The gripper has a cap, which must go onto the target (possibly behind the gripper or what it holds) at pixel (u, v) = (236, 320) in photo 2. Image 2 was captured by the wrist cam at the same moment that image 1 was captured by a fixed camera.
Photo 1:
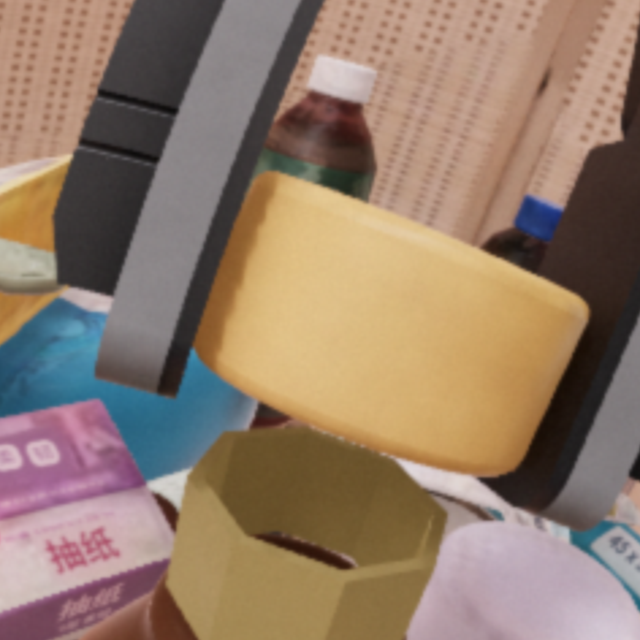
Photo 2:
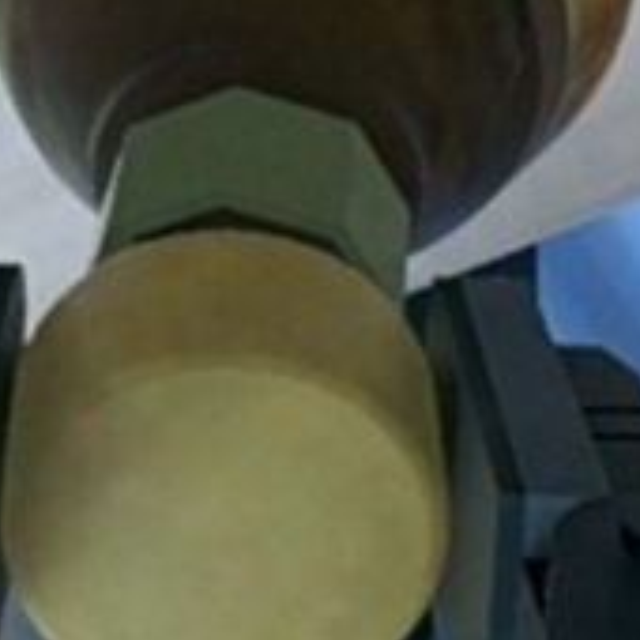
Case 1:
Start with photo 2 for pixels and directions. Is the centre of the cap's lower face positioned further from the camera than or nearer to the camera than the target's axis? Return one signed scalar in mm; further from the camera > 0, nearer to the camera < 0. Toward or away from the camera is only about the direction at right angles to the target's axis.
-0.4
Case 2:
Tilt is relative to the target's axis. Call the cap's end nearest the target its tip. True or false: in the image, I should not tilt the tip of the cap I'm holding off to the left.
True
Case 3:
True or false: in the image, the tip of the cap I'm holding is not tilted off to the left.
False
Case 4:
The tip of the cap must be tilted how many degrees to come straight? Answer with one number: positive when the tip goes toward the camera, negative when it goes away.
+12°
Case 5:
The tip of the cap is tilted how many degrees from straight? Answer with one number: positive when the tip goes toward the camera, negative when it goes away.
-12°
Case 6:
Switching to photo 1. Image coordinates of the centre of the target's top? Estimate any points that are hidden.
(323, 493)
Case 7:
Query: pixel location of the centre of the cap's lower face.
(354, 399)
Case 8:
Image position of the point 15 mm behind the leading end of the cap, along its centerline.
(422, 243)
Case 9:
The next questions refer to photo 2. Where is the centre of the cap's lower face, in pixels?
(223, 408)
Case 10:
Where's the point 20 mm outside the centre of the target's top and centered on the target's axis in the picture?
(207, 512)
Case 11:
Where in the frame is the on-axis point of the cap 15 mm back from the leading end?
(223, 533)
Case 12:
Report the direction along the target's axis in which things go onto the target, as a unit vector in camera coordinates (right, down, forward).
[0.10, -0.59, 0.80]
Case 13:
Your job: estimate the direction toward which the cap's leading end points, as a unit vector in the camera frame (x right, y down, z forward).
[-0.01, -0.43, 0.90]
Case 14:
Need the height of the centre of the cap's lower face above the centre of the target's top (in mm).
10.0 mm
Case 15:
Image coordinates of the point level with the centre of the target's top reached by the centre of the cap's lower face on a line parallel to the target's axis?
(236, 316)
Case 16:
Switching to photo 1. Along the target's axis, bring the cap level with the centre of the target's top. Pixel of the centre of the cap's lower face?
(323, 491)
